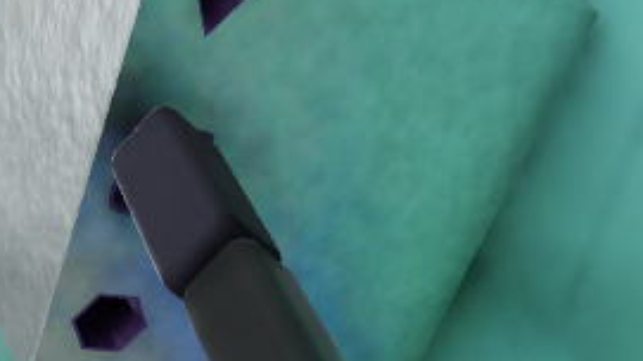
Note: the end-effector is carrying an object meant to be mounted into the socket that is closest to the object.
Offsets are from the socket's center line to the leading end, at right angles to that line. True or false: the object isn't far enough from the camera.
True

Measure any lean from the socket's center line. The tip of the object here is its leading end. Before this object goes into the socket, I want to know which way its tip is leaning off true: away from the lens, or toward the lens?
Away from the lens

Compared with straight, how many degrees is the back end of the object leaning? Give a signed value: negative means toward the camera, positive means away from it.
-14°

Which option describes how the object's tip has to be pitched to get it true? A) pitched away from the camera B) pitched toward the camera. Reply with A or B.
B

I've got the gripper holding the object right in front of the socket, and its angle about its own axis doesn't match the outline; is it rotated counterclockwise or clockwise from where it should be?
It's rotated 25° clockwise from where it should be.

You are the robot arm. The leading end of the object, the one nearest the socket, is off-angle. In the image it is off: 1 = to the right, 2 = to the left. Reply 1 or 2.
1

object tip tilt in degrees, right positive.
4

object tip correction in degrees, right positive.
-4
